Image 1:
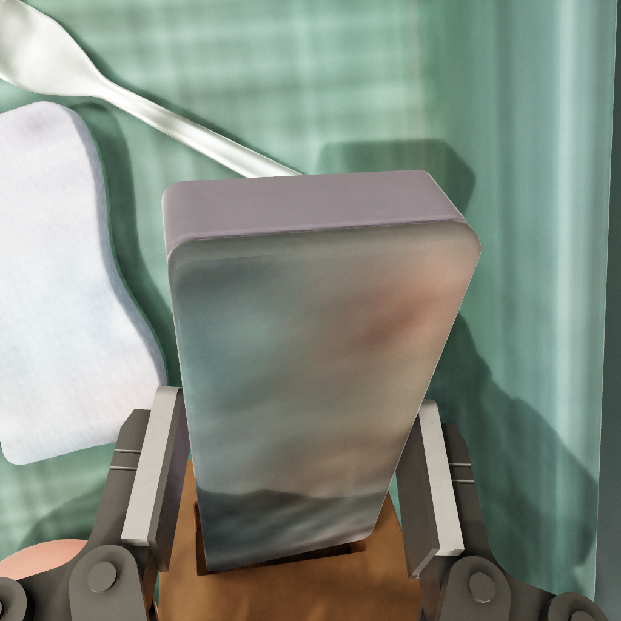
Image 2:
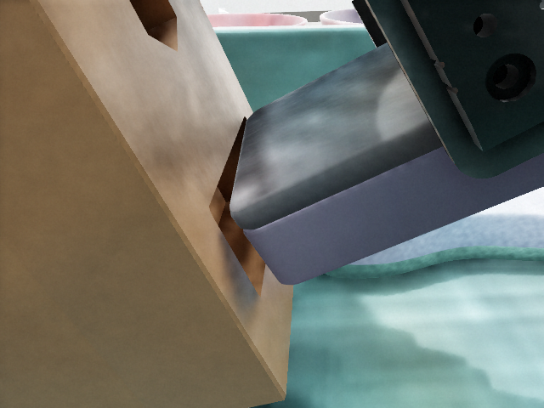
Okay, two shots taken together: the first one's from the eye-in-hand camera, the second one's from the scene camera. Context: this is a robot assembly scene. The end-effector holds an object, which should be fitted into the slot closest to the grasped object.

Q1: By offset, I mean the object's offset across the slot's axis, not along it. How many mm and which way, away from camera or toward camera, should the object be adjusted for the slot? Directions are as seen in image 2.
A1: 1.7 mm away from the camera.
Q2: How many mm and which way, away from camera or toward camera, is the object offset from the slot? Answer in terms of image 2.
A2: 1.7 mm toward the camera.
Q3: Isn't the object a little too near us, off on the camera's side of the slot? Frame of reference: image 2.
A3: Yes
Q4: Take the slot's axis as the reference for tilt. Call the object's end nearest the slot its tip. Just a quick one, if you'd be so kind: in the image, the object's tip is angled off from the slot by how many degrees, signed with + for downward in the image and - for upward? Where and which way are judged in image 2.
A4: +5°
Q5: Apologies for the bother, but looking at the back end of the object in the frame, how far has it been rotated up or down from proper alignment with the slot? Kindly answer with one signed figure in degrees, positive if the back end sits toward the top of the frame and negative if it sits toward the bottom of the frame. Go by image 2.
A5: +5°
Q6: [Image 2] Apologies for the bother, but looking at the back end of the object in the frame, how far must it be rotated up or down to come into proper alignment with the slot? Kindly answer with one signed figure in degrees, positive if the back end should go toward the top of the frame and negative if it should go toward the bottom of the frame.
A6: -5°
